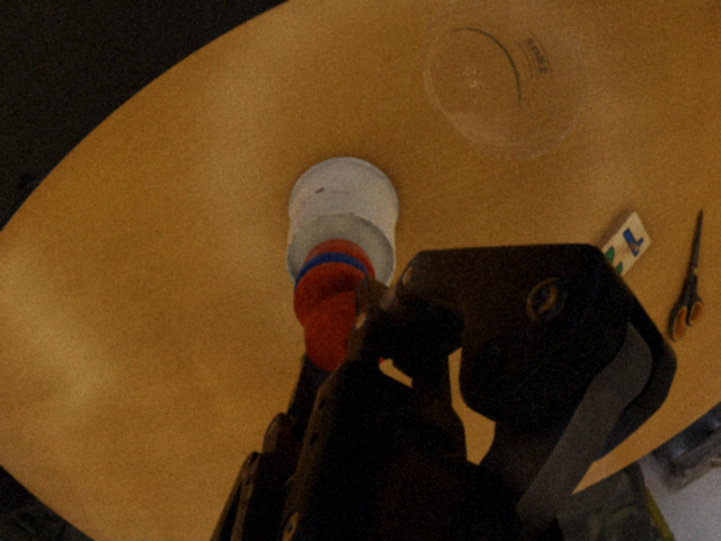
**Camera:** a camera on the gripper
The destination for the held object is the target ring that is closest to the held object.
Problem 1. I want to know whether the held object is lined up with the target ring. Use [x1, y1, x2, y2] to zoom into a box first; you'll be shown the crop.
[240, 220, 440, 420]
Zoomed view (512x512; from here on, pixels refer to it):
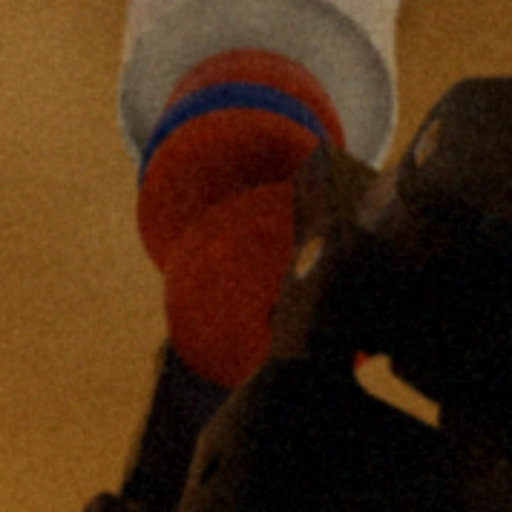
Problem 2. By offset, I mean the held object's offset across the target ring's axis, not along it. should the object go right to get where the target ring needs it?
no
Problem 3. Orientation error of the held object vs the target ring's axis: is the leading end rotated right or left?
Left
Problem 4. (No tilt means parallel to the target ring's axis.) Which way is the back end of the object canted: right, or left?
It's canted right.
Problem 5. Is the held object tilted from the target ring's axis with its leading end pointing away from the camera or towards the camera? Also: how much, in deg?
3.1° towards
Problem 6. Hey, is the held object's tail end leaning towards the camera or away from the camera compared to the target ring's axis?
Away
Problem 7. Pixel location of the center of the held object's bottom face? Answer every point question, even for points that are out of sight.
[278, 276]
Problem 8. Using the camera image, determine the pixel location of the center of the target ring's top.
[241, 225]
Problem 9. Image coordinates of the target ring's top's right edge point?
[348, 229]
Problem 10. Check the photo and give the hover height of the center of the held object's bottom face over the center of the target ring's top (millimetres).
15
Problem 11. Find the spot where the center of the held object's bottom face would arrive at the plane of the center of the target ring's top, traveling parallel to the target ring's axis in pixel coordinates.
[278, 226]
